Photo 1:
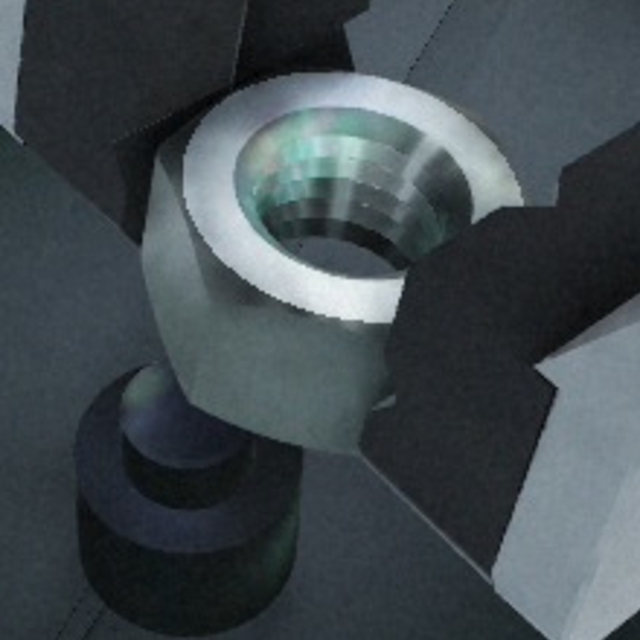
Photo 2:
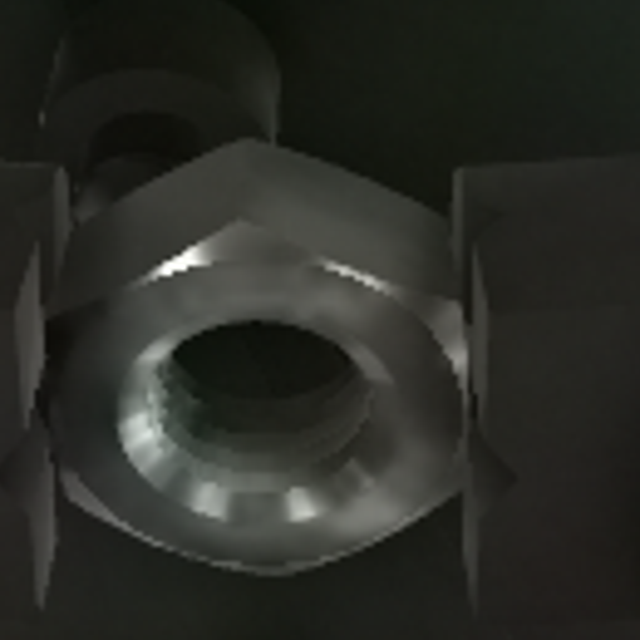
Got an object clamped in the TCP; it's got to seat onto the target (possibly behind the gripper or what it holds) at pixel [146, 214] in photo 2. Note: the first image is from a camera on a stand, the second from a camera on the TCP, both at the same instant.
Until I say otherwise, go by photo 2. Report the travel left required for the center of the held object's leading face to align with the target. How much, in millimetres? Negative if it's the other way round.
6.7
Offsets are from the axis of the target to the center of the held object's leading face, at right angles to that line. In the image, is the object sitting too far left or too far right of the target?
Right
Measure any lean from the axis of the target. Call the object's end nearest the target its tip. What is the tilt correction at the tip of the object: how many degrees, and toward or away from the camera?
8.1° toward the camera
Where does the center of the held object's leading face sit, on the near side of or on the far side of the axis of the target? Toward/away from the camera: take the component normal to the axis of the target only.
near side
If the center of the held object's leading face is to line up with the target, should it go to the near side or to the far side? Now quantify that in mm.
4.4 mm to the far side
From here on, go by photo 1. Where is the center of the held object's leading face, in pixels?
(323, 317)
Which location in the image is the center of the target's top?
(188, 406)
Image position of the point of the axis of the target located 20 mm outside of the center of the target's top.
(190, 197)
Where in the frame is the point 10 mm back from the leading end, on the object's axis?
(353, 192)
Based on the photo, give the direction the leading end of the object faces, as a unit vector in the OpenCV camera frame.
[-0.12, 0.73, 0.67]
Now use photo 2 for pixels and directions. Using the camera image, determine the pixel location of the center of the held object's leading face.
(263, 310)
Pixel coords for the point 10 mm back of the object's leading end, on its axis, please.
(259, 418)
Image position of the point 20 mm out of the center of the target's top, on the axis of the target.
(111, 445)
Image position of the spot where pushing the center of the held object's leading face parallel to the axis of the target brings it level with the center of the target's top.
(270, 167)
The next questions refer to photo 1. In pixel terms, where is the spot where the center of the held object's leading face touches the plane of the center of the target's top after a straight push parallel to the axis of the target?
(313, 447)
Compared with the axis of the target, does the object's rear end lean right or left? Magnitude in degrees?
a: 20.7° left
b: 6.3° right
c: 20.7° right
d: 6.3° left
b
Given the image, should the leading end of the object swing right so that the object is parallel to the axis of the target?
yes
